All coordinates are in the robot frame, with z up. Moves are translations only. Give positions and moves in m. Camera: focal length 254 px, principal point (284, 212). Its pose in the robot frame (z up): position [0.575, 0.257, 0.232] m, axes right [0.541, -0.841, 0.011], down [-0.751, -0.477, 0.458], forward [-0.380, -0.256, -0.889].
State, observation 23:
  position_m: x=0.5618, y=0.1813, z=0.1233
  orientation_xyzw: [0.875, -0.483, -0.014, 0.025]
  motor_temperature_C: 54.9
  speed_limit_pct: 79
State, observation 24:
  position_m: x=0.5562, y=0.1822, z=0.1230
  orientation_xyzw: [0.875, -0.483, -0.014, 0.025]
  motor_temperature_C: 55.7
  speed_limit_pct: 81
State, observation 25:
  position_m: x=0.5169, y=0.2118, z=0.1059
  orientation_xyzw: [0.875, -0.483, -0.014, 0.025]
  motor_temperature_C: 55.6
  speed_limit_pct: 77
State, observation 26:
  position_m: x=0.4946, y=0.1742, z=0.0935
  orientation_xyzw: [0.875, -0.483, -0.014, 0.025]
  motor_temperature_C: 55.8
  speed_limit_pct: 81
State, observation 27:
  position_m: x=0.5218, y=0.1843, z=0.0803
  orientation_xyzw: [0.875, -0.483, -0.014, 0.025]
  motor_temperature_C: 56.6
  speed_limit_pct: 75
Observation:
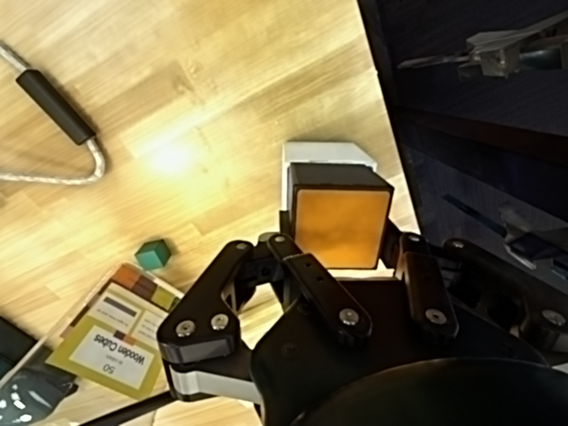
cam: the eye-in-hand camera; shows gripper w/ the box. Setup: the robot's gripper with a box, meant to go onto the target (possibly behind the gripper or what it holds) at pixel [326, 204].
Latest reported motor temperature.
56.6 C

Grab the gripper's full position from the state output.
x=0.5218, y=0.1843, z=0.0803

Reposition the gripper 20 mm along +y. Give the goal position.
x=0.5218, y=0.2043, z=0.0803

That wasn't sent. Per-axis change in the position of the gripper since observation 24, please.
x=-0.0344, y=0.0021, z=-0.0427

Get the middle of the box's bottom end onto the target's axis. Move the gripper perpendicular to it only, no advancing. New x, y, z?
x=0.5152, y=0.1746, z=0.0803
